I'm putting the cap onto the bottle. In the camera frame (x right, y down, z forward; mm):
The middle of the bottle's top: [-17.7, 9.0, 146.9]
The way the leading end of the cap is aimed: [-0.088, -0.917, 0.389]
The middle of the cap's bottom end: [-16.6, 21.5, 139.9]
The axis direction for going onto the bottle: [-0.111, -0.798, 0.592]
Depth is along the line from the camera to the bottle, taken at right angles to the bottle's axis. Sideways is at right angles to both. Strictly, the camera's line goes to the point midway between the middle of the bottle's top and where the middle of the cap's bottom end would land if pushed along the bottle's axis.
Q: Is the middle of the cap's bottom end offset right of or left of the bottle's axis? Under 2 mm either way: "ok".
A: ok
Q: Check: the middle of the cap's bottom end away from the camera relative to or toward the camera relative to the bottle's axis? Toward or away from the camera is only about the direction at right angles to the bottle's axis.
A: Away
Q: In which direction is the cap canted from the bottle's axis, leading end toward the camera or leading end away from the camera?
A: Toward
